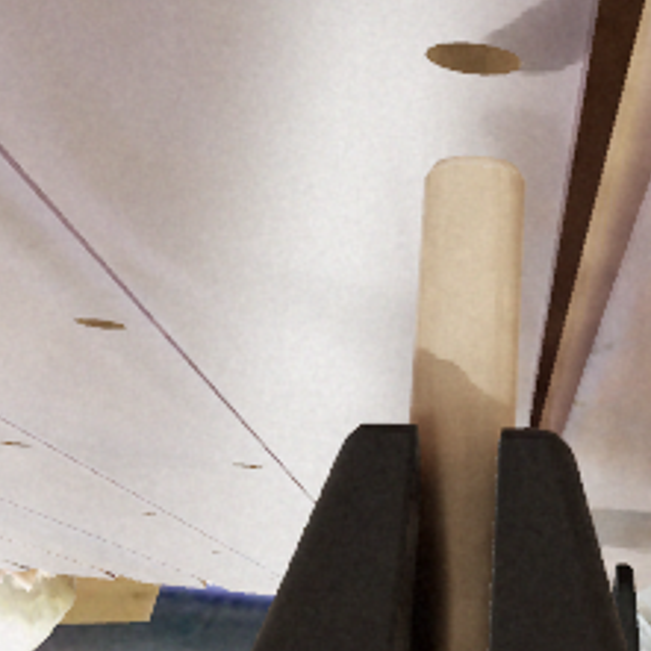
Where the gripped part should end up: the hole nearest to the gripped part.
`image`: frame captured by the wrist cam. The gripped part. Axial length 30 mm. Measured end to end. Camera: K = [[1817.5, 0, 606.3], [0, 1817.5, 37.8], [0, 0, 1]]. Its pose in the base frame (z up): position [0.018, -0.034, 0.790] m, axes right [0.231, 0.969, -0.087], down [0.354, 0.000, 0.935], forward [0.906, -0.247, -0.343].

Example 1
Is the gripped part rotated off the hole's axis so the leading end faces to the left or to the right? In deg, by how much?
4° left

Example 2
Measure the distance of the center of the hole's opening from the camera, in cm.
10.1 cm

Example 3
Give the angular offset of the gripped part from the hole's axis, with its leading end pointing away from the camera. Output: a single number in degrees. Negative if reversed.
1

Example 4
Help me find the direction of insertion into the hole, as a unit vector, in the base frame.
[0.00, 0.00, -1.00]

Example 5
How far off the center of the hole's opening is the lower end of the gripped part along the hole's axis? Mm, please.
5.4 mm

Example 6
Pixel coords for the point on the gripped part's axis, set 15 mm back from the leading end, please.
(461, 439)

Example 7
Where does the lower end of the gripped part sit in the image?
(475, 167)

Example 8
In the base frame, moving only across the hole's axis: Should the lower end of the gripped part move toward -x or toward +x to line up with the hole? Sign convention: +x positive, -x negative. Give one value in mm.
-3.0

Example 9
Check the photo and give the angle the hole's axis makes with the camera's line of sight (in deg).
71

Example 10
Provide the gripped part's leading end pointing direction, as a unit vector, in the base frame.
[0.00, -0.07, -1.00]

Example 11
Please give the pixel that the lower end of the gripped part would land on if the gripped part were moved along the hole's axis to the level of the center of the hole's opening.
(486, 77)

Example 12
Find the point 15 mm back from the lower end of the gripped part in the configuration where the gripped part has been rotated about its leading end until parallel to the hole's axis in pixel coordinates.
(444, 438)

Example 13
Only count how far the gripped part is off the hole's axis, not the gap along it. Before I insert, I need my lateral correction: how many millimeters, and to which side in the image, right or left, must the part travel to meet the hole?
0.8 mm, left

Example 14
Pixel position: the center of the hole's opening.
(473, 59)

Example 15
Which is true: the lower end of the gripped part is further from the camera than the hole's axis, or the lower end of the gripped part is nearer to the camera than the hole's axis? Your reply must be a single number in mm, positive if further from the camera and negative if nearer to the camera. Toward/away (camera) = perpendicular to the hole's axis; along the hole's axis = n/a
2.9
